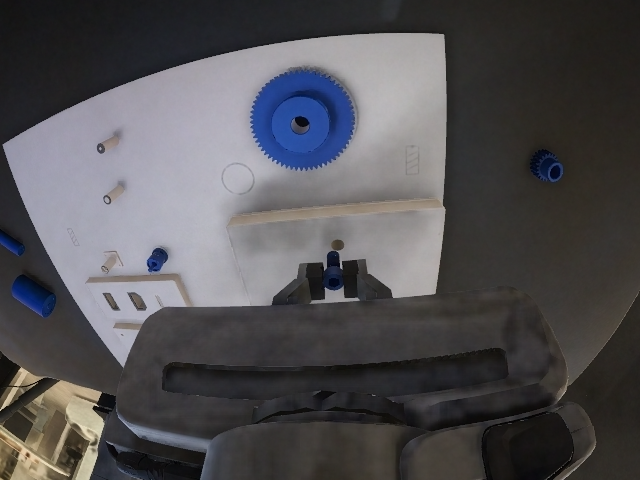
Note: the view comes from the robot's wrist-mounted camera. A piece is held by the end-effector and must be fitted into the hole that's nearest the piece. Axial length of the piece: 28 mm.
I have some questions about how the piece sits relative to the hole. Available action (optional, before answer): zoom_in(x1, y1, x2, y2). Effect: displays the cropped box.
zoom_in(300, 200, 400, 300)
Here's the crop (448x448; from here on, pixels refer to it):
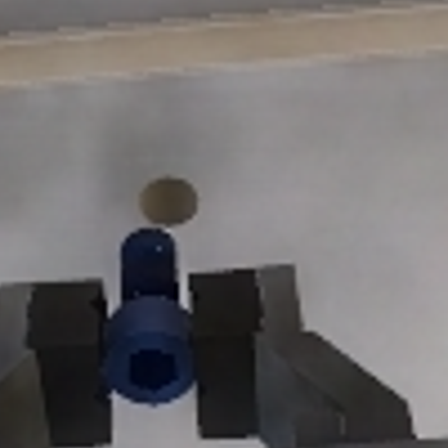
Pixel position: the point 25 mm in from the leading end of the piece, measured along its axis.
(147, 355)
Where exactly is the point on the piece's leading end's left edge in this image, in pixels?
(120, 248)
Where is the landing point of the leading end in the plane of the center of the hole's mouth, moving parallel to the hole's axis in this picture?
(148, 211)
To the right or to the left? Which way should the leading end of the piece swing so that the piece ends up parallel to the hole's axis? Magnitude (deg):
left, 1°
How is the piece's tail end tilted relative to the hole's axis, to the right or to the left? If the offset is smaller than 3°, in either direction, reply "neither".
neither
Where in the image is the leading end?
(148, 247)
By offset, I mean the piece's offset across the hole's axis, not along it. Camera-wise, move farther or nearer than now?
Nearer
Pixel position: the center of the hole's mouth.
(168, 202)
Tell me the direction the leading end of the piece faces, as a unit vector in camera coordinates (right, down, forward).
[0.04, -0.54, 0.84]
